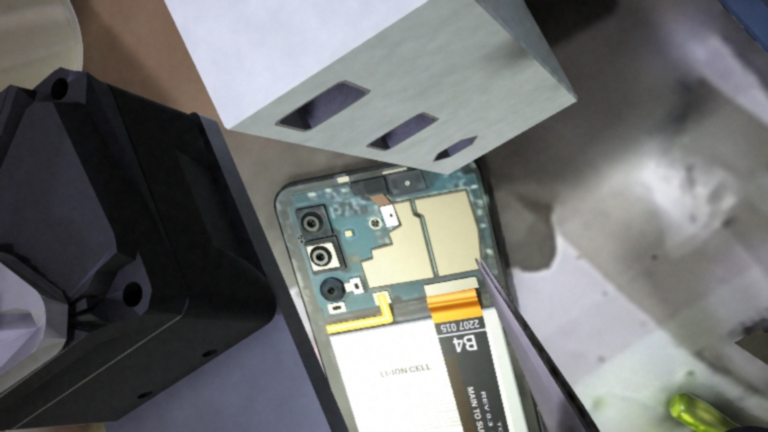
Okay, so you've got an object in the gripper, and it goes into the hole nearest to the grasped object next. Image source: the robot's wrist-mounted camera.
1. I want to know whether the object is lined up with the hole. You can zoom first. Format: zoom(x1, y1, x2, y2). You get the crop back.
zoom(230, 0, 630, 400)
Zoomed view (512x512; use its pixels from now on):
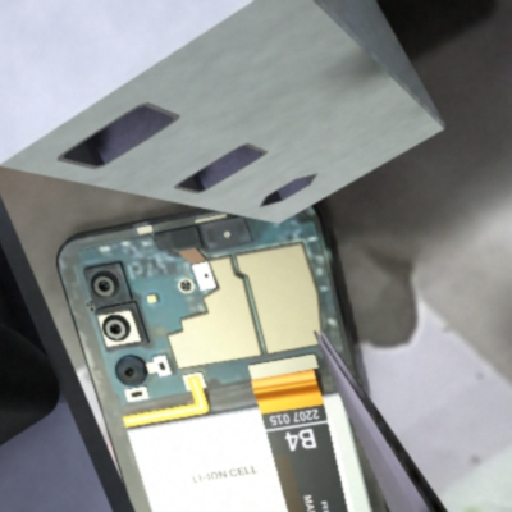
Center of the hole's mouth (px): (221, 169)
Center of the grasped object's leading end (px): (317, 330)
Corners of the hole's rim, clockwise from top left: (175, 185), (243, 145), (265, 154), (201, 192)
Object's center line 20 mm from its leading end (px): (374, 433)
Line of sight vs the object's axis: 83°
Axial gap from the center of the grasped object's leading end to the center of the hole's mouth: 31 mm
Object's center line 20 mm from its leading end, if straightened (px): (371, 435)
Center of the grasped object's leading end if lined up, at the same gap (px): (305, 332)
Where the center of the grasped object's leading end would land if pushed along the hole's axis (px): (235, 172)

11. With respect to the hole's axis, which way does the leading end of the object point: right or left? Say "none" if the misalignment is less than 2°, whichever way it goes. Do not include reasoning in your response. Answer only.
none

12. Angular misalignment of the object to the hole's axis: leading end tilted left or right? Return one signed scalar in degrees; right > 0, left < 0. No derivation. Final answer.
-1

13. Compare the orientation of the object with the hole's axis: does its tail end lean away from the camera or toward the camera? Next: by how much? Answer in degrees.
2° toward

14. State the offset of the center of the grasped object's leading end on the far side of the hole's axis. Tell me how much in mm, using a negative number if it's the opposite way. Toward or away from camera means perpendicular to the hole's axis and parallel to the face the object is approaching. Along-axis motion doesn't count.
7

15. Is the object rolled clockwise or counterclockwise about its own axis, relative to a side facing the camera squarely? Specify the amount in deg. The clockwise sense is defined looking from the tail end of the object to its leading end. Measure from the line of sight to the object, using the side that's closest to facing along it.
18° counterclockwise
